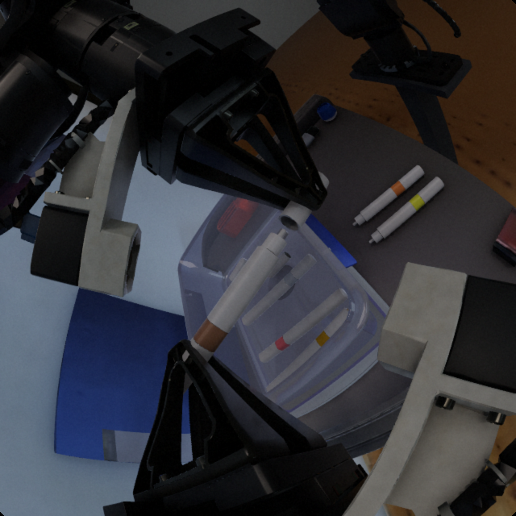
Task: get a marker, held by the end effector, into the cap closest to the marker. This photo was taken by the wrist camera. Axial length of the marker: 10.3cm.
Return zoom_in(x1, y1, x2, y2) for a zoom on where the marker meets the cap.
zoom_in(220, 180, 330, 290)
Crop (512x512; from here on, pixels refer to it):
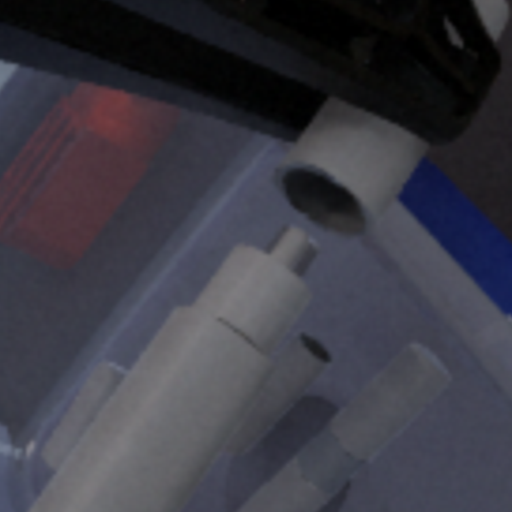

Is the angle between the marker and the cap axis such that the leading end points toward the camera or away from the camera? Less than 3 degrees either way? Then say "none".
toward

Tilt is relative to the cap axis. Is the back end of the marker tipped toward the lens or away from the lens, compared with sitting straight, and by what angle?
Away from the lens, 5°

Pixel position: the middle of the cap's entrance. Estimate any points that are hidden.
(323,201)

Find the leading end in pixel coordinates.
(303,230)

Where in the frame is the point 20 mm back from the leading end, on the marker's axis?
(203,371)

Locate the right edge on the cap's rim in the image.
(363,229)

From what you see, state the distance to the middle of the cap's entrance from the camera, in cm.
13.4 cm

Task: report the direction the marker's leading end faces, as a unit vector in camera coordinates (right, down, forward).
[0.57, -0.80, 0.18]

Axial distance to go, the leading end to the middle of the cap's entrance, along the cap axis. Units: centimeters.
0.45 cm
